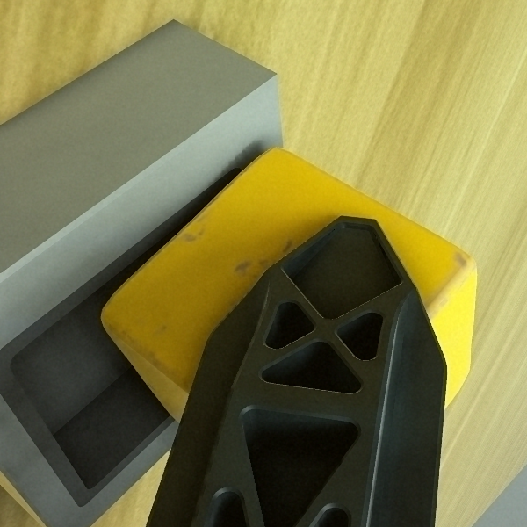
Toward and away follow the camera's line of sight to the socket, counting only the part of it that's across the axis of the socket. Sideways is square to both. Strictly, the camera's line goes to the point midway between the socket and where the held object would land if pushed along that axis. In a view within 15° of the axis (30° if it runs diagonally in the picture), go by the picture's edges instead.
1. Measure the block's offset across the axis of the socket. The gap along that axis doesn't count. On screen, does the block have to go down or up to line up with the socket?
Down
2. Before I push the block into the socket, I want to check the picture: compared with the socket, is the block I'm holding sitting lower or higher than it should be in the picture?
higher
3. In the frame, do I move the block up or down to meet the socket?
down
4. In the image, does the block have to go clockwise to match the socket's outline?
Yes.
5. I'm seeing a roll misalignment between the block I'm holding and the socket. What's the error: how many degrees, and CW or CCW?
8.7° CCW
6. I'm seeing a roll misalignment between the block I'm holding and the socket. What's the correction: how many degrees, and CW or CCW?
8.7° CW
